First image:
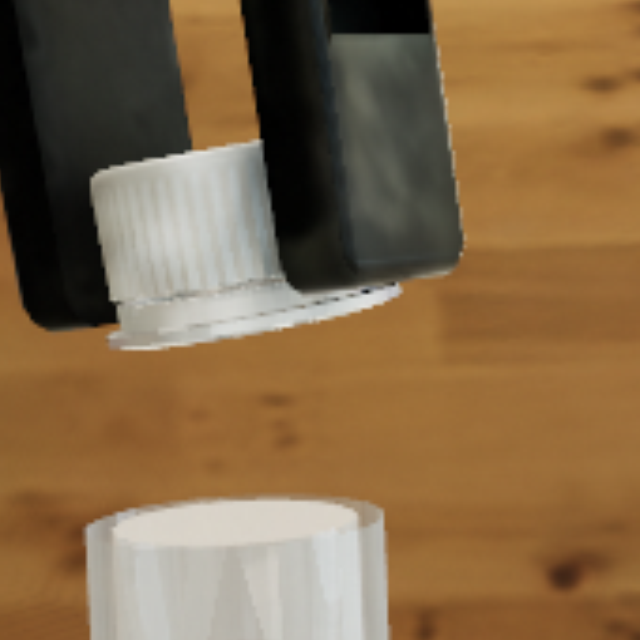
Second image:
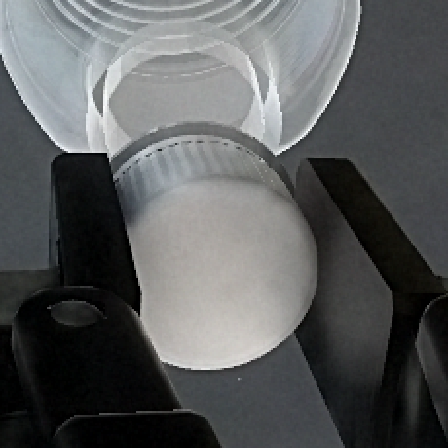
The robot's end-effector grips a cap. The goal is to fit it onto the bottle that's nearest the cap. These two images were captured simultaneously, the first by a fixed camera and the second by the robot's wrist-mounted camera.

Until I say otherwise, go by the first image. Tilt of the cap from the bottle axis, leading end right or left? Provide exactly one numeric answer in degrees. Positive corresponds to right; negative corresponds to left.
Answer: 8
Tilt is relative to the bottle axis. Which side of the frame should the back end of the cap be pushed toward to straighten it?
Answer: Right
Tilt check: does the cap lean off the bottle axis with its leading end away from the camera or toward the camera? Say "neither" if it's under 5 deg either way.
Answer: neither
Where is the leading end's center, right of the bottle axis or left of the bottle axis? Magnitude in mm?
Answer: Right, 2.7 mm
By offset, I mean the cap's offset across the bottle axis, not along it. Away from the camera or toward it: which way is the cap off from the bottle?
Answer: away
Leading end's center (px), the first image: (256, 324)
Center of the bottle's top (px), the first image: (235, 521)
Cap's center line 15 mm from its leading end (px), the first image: (227, 165)
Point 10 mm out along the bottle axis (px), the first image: (231, 411)
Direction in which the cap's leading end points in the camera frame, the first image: [0.17, 0.98, 0.05]
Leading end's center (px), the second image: (189, 219)
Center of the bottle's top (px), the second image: (183, 125)
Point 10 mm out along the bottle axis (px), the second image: (185, 156)
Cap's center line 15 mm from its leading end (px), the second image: (210, 272)
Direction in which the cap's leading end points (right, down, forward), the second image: [0.00, -0.31, 0.95]
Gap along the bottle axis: 17.4 mm
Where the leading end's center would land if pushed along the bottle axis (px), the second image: (184, 161)
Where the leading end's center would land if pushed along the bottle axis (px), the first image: (265, 510)
